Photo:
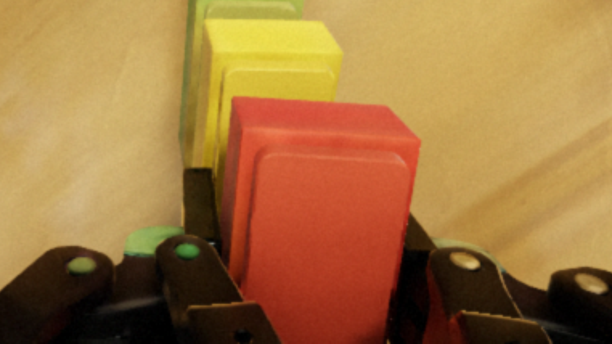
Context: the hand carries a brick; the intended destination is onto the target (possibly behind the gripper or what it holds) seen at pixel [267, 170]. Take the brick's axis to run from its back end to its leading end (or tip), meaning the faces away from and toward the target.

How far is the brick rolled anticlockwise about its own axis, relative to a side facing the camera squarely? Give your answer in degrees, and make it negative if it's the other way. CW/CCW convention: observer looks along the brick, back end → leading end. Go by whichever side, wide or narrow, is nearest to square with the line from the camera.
-23
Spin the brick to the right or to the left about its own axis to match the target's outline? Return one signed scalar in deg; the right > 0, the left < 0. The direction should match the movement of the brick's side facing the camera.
-1
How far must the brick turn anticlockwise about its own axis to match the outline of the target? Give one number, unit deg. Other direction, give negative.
+1
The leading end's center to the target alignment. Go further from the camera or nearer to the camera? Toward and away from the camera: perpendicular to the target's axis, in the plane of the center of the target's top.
Further
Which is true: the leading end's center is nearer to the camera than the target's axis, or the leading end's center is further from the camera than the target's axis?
Nearer
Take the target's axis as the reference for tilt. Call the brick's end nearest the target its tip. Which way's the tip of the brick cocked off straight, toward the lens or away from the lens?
Away
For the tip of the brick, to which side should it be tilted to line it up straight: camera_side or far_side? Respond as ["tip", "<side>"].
["tip", "camera_side"]
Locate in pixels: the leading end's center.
x=292, y=239
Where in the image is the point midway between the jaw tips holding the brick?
x=277, y=204
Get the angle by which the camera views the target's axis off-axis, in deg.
38 degrees
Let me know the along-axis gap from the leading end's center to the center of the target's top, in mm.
29 mm
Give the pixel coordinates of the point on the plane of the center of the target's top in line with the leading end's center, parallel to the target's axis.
x=266, y=160
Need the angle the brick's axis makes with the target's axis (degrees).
13 degrees
